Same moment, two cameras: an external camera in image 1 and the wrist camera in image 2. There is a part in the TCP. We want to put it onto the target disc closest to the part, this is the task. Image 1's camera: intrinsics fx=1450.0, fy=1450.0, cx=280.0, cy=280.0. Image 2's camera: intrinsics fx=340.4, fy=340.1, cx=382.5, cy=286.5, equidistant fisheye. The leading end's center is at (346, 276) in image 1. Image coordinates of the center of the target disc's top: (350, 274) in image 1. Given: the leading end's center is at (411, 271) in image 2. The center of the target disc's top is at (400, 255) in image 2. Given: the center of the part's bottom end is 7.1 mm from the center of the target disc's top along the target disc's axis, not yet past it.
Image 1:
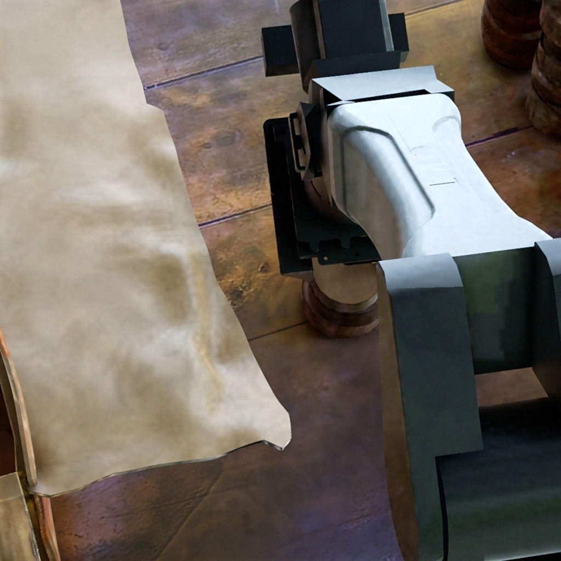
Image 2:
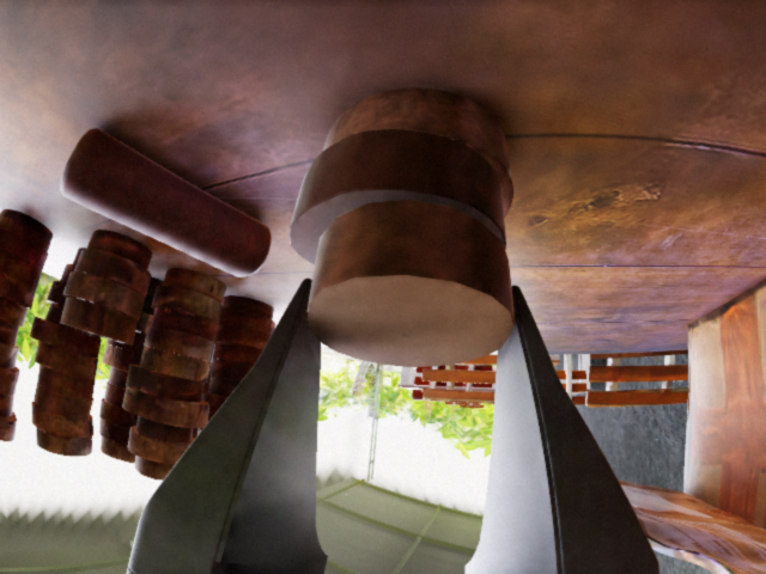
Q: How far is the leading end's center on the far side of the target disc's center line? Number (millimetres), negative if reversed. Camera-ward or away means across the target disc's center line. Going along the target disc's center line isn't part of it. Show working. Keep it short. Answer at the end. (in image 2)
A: Image 2: leading end at (411, 271), target disc at (400, 255)
Image 1: leading end at (346, 276), target disc at (350, 274)
Let g be the gap along the axis, d the offset away from image 2's camera, and s the offset to the right in image 2
s ≈ 3.4 mm
In image 2 it looks 3.9 mm out along the axis: 0.91 g + 0.41 d - 0.01 s = 3.9
In image 1 it looks -1.7 mm out along the axis: 0.54 g + 0.83 d - 0.15 s = -1.7
Solving: g = 7.0 mm, d = -6.0 mm
So: -6.0
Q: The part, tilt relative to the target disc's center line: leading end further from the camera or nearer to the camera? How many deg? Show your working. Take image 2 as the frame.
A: If it were straight, the part would be seen about 68° from end-on
It's seen about 58° from end-on
Its back end leans 68 - 58 = 10° nearer to the camera, so its leading end points further from the camera
So: Further, 10°
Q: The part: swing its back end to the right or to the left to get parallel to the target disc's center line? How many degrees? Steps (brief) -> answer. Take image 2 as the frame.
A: Leading end at (411, 271)
10 mm back along its center line: (409, 304)
If it were straight, that would be at (408, 306)
The difference has a component of 0.9 px to the right
At about 3.86 px/mm, that's 0.9 / 3.86 = 0.2 mm
Its back end leans asin(0.2 / 10) = 1° that way, so its leading end points to the left
So: Left, 1°
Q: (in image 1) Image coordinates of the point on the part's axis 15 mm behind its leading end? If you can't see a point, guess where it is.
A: (347, 268)
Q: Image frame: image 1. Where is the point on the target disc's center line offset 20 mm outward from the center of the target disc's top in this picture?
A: (352, 258)
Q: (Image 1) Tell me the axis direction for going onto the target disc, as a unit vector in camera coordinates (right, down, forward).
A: [-0.02, 0.53, 0.85]
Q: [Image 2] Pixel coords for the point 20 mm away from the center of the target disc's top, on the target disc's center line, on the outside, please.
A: (394, 321)
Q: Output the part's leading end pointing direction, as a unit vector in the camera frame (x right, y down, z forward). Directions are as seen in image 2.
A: [0.08, -0.87, 0.48]
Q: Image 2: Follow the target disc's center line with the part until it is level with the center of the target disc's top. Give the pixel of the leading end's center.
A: (413, 247)
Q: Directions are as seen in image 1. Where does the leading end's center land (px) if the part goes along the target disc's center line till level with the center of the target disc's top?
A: (346, 281)
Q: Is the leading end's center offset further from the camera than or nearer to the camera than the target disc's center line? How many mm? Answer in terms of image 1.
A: Nearer, 6.6 mm
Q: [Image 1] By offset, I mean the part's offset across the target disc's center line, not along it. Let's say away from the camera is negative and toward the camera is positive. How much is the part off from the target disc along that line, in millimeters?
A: +6.6 mm
